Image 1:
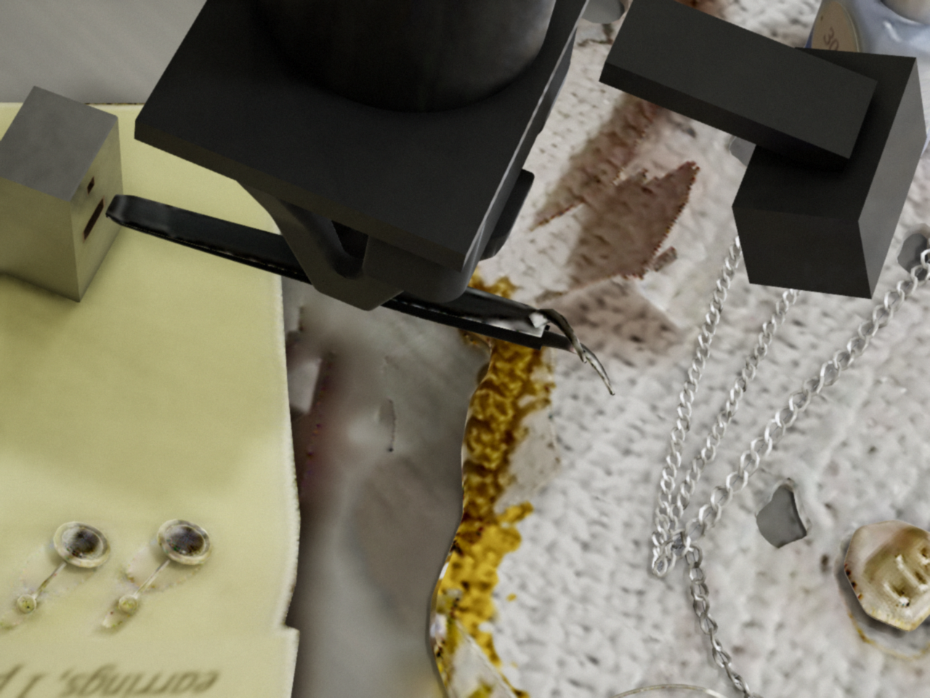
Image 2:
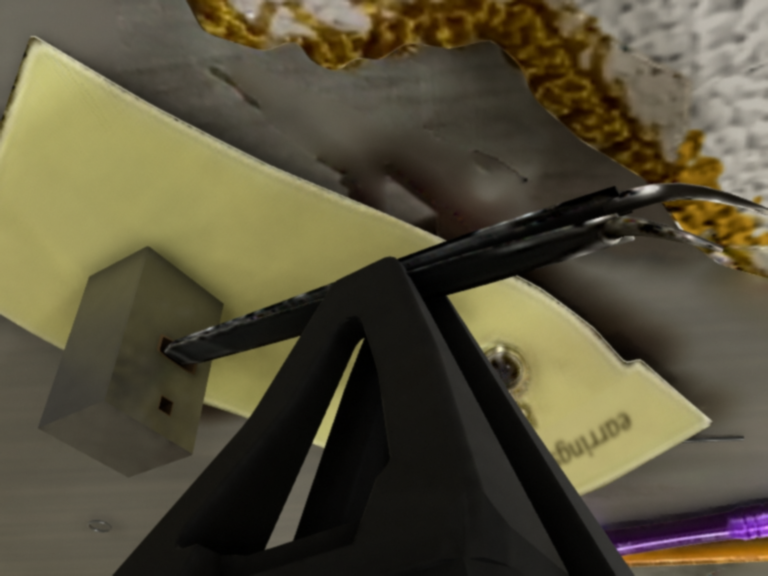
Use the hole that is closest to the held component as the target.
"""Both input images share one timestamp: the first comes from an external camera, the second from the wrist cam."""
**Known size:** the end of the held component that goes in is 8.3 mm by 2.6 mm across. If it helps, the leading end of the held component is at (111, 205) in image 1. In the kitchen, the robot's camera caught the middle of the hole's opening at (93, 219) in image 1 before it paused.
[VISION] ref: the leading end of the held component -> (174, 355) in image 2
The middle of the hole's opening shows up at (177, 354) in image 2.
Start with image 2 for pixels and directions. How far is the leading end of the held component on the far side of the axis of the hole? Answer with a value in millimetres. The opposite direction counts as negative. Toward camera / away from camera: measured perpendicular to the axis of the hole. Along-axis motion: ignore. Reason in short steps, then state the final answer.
Image 2: leading end at (174, 355), hole at (177, 354)
Image 1: leading end at (111, 205), hole at (93, 219)
Let g be the gap along the axis, d the offset away from image 2's camera, and s the offset downward in image 2
s ≈ -0.1 mm
In image 2 it looks -0.7 mm out along the axis: 0.75 g + 0.67 d = -0.7
In image 1 it looks -4.4 mm across the axis (down is positive): 0.95 d + 0.3 s = -4.4
Solving: g = 3.2 mm, d = -4.6 mm
Final answer: -4.6

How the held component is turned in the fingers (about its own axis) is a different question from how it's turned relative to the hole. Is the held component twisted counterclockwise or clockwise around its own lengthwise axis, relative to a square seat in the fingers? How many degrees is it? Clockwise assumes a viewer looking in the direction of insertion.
counterclockwise, 3°

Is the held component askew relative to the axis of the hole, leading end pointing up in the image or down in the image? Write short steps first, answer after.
Leading end at (174, 355)
50 mm back along its center line: (347, 302)
If it were straight, that would be at (351, 279)
The difference has a component of 19.4 px down in the image
At about 5.09 px/mm, that's 19.4 / 5.09 = 3.8 mm
Its rear end leans asin(3.8 / 50) = 4° that way, so its leading end points up in the image
Final answer: up

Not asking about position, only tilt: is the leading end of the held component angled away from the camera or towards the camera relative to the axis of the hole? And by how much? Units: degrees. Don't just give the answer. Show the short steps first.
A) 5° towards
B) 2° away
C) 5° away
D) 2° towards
If it were straight, the held component would be seen about 48° from end-on
It's seen about 43° from end-on
Its rear end leans 48 - 43 = 5° towards the camera, so its leading end points away from the camera
Final answer: C

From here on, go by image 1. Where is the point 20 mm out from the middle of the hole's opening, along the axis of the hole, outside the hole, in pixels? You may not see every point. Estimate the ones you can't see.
(172, 248)

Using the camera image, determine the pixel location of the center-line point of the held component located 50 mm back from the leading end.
(308, 263)

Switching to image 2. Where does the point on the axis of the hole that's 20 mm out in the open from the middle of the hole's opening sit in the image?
(241, 327)

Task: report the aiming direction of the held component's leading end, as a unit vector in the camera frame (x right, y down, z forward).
[-0.80, 0.25, 0.55]

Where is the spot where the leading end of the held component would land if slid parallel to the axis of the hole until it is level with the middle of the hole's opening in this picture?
(165, 359)

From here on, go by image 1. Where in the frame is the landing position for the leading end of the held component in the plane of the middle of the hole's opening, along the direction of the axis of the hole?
(98, 201)
